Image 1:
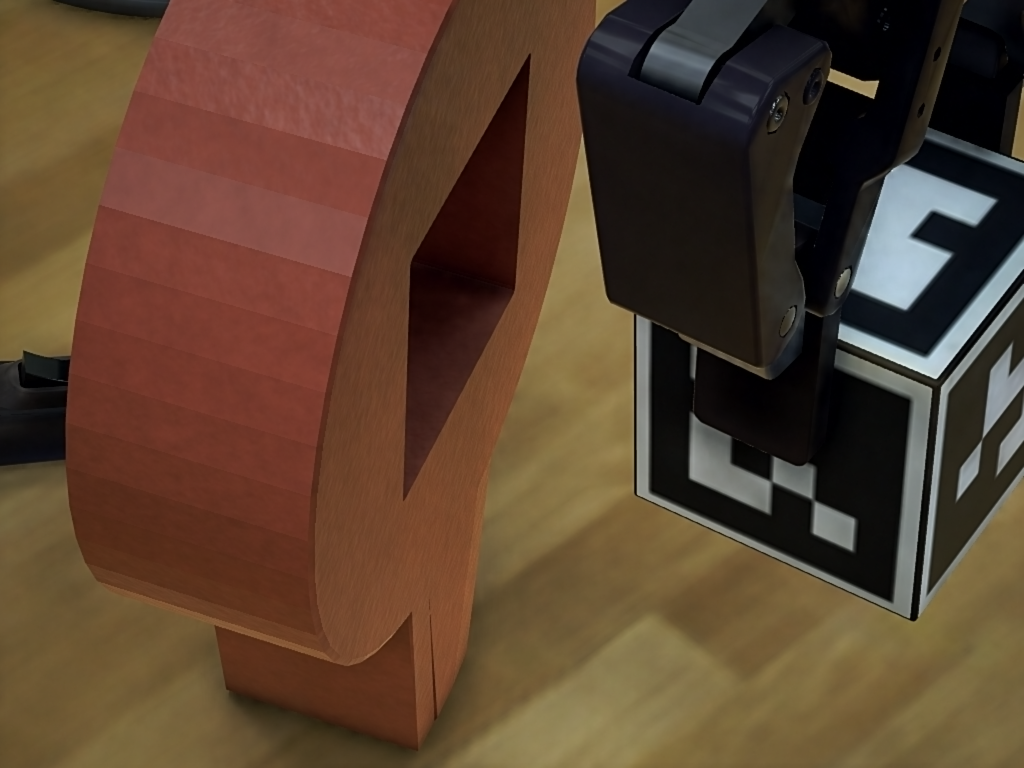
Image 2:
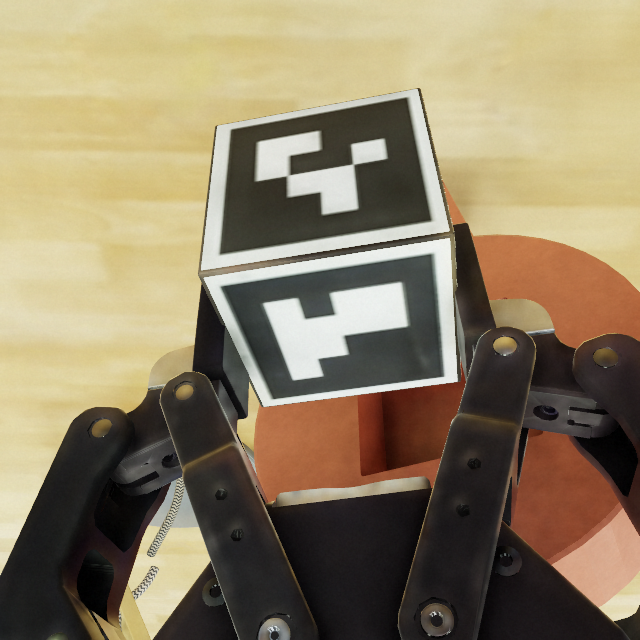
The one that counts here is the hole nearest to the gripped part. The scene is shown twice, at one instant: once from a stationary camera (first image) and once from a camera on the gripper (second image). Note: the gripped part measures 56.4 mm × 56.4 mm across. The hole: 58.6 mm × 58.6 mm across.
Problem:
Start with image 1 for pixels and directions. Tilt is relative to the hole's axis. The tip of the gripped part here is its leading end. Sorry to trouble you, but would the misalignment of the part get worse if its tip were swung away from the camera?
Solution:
Yes
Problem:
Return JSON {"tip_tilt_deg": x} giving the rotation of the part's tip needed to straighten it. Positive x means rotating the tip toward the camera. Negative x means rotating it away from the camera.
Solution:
{"tip_tilt_deg": 13}
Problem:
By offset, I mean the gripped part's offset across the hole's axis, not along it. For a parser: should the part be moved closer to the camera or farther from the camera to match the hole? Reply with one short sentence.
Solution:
It should be moved closer to the camera.
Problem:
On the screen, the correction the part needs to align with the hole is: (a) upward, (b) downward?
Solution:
(b) downward
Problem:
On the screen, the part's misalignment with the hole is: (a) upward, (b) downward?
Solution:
(a) upward
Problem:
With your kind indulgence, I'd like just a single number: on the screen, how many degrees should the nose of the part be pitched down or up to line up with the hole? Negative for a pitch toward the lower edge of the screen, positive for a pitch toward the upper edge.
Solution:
-7°
